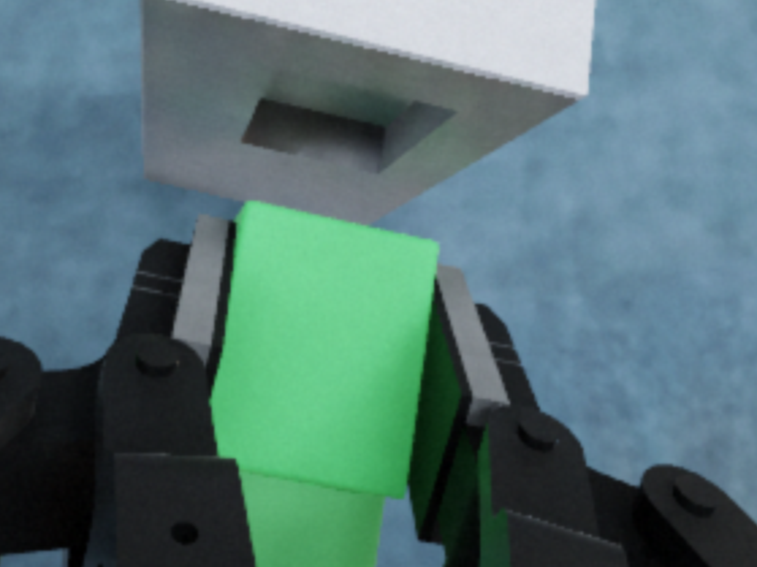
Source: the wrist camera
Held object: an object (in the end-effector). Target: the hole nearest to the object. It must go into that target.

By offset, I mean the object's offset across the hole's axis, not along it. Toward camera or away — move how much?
4.4 mm away from the camera.
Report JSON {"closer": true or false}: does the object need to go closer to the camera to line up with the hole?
{"closer": false}
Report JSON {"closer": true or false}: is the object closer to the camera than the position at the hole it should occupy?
{"closer": true}
